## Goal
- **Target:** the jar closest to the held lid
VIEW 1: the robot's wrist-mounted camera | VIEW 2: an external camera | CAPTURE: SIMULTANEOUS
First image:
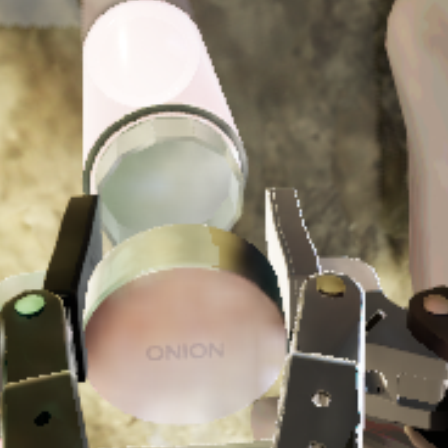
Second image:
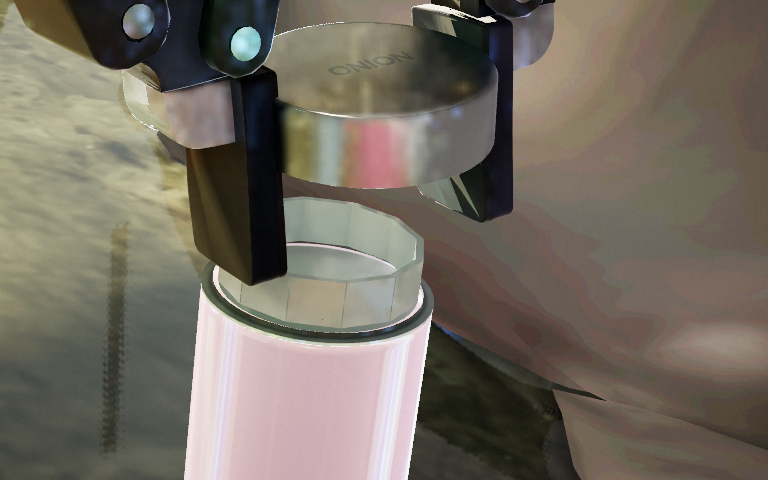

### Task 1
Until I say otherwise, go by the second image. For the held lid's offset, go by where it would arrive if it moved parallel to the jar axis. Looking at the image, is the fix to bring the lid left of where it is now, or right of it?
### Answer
The fix is to bring it left.
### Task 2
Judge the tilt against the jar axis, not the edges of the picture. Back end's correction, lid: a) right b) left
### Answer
a
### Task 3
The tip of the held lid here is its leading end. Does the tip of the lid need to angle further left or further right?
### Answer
Further left
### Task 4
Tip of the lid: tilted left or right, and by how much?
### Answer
Right by 5°
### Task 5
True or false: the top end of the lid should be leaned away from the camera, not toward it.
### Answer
True
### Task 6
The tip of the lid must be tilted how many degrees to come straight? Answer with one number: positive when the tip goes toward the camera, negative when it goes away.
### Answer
+4°
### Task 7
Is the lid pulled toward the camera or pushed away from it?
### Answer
pulled
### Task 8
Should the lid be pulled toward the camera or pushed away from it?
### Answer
pushed
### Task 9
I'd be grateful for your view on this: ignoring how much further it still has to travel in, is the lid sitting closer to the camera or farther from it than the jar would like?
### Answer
closer
